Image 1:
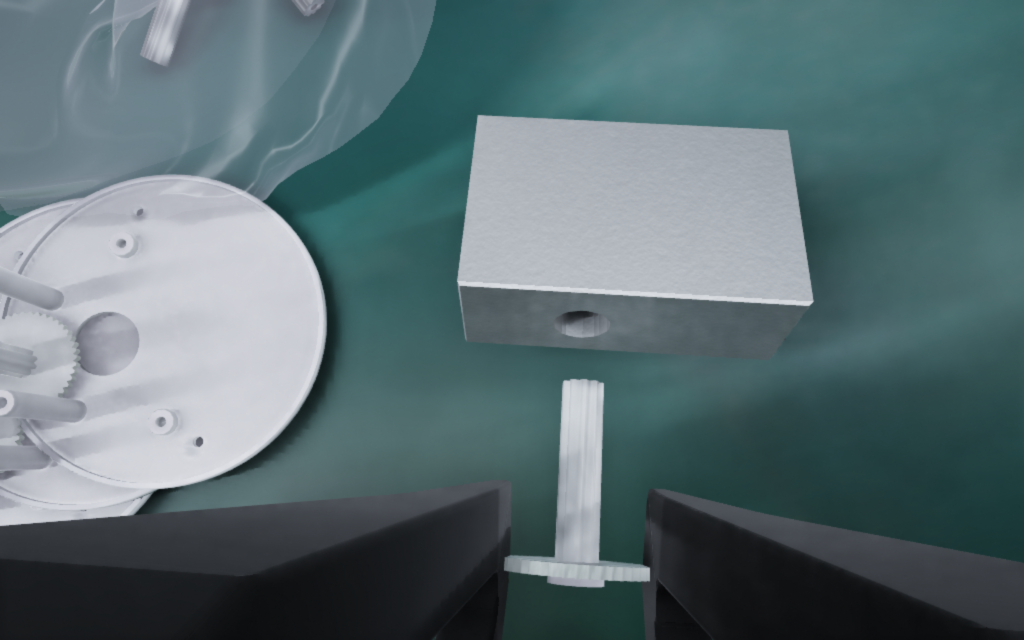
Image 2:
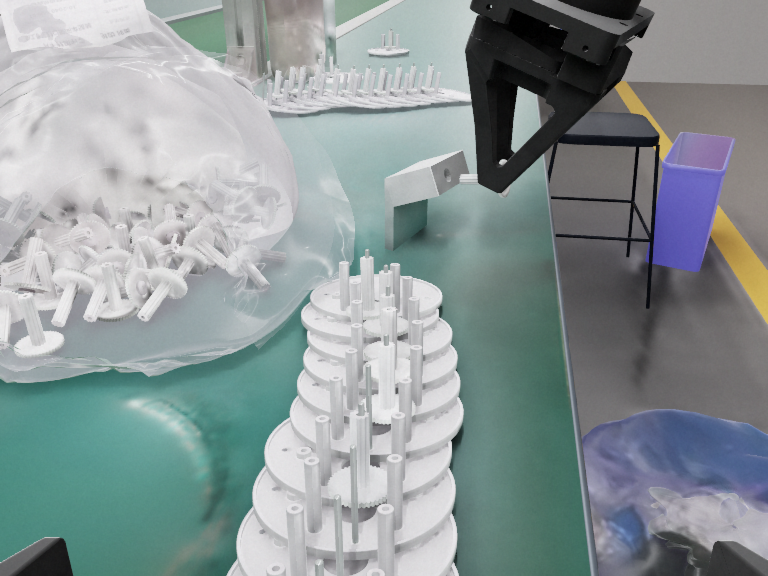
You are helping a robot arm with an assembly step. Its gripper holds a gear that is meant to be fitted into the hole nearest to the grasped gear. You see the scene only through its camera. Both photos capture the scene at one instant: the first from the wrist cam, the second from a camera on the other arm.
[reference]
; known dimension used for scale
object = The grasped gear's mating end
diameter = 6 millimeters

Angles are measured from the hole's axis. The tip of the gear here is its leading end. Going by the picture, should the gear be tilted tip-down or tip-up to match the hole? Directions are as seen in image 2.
tip-down
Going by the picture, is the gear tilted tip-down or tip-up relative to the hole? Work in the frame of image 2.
tip-up
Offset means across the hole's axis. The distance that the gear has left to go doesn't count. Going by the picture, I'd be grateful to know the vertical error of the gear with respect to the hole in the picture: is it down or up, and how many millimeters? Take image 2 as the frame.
Down, 4.3 mm
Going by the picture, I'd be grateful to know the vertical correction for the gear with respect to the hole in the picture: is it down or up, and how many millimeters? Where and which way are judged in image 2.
Up, 4.3 mm
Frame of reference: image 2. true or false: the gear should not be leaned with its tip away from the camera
false
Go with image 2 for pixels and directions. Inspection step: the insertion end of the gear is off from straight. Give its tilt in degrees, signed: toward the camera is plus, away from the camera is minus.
2°
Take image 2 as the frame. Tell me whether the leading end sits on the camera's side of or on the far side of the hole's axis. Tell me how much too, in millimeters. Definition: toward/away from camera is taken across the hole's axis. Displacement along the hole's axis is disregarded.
Far side, 1.3 mm
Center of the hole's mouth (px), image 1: (581, 324)
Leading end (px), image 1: (583, 383)
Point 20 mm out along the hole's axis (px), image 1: (578, 459)
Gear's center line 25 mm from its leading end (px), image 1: (576, 565)
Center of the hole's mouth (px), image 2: (447, 175)
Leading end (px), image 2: (461, 179)
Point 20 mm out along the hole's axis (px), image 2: (479, 167)
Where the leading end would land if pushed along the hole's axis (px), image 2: (450, 182)
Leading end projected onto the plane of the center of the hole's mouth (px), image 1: (584, 338)
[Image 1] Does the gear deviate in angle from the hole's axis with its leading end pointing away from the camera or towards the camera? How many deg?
Towards, 12°
